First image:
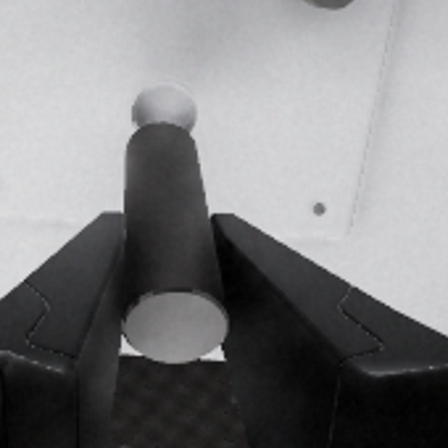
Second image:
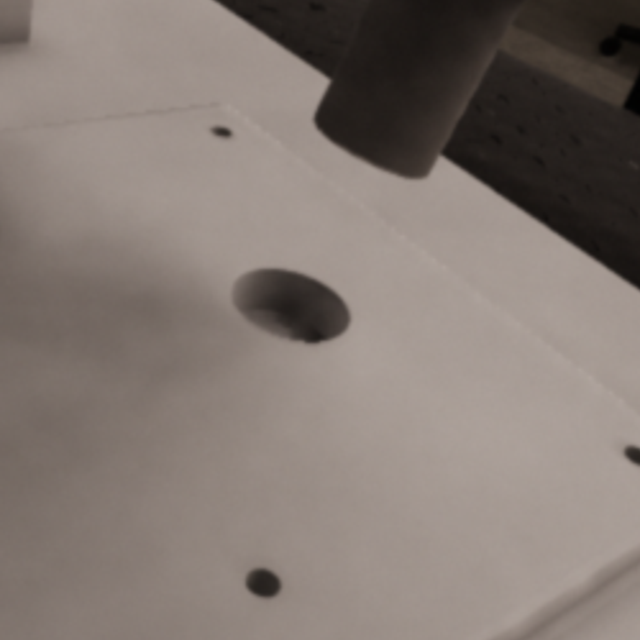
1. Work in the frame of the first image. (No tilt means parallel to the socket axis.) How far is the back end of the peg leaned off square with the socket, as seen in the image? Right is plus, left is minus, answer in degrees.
-4°
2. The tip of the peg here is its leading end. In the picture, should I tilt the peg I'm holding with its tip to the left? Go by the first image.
Yes
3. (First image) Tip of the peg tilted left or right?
Right
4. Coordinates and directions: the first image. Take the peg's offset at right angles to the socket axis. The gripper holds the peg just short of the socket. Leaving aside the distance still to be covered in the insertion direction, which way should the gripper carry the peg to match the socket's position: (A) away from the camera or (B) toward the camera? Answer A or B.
B
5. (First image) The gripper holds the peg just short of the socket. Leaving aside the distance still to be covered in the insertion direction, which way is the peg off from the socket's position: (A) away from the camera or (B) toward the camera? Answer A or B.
A
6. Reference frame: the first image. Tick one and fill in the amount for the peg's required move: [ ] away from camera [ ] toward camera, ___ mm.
Toward camera, 1.5 mm
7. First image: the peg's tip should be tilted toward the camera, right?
no
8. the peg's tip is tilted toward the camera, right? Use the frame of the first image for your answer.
yes
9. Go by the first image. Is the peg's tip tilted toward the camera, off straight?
Yes.
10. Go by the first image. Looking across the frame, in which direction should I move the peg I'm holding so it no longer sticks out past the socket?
To the right.
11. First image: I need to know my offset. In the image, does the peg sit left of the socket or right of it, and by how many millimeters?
Left of it, 3.1 mm
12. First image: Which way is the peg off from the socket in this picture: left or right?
left
